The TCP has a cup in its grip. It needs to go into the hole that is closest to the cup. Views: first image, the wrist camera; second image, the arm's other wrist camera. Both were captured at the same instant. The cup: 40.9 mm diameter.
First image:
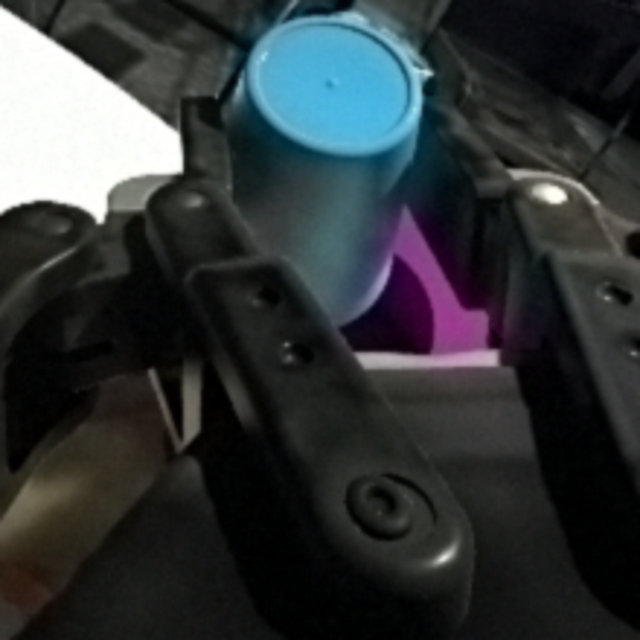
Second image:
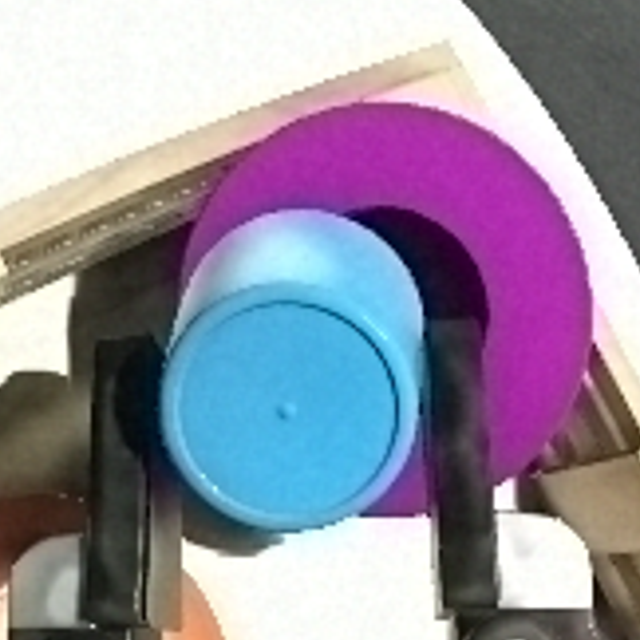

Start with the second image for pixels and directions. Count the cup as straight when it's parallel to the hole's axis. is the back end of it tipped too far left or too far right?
right

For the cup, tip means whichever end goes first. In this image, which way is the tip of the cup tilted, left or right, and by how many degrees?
Left, 9 degrees

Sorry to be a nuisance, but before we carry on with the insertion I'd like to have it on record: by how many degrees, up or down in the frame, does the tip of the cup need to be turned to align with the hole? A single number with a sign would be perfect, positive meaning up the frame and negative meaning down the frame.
-3°

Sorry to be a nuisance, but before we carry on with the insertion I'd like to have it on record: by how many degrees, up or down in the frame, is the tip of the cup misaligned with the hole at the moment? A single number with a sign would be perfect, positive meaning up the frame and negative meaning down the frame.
+3°

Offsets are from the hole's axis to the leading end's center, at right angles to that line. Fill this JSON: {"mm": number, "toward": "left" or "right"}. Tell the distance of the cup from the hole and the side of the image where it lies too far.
{"mm": 9, "toward": "left"}
